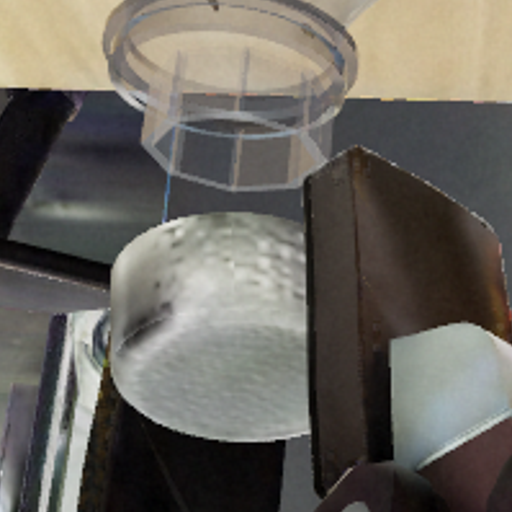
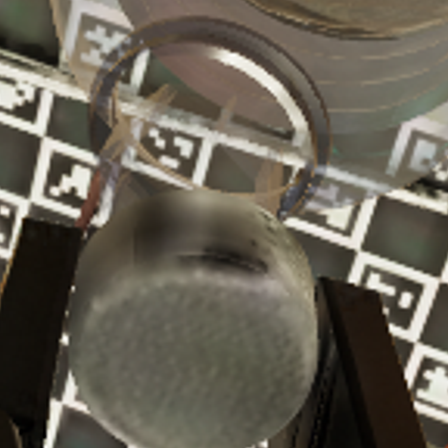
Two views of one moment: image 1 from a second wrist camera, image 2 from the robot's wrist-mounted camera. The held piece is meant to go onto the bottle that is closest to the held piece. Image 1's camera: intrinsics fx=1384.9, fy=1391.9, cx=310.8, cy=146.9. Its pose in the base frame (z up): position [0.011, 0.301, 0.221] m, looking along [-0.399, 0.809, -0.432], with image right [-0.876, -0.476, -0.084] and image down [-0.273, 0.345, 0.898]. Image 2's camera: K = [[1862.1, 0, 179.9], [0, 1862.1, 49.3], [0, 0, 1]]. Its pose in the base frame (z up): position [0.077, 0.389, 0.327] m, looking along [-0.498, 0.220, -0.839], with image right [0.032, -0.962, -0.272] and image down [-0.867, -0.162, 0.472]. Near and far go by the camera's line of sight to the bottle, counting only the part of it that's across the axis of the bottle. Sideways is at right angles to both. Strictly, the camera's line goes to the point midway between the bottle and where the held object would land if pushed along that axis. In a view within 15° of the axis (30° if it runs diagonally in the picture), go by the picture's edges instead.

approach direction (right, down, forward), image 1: [0.08, -0.90, 0.43]
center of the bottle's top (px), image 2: (183, 197)
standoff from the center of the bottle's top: 17.9 mm
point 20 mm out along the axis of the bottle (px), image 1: (215, 322)
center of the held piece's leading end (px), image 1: (238, 287)
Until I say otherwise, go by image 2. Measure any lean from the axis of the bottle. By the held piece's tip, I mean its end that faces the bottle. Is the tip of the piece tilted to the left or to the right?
The tip is tilted to the left.
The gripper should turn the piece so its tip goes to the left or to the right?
So the tip goes to the right.
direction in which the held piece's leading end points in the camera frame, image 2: [0.01, -0.47, 0.88]
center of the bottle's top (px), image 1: (235, 153)
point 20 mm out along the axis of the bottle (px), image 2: (132, 299)
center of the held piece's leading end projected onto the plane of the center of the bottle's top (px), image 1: (256, 133)
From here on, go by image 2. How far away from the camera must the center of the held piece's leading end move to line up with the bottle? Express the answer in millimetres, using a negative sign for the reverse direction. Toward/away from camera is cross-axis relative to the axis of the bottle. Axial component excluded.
+2.4
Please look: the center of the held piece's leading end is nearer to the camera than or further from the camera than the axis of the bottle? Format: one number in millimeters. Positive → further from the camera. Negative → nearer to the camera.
-2.4
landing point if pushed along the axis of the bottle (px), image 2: (234, 204)
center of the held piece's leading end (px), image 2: (193, 295)
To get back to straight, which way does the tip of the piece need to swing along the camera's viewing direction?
Toward the camera
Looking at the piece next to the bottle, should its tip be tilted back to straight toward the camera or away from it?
Its tip should be tilted back toward the camera.
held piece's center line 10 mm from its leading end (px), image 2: (193, 352)
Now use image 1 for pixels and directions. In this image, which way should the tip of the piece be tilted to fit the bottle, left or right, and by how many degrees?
Right, 4.1 degrees
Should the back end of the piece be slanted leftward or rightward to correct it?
It should be slanted leftward.
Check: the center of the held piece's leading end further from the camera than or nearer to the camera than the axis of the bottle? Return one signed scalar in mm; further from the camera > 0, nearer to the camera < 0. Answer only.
-5.8
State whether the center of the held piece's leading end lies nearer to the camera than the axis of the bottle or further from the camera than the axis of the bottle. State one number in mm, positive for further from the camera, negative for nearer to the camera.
-5.8
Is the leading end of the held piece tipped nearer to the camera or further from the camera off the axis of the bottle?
further
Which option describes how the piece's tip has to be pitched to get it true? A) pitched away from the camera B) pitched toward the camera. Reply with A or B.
B
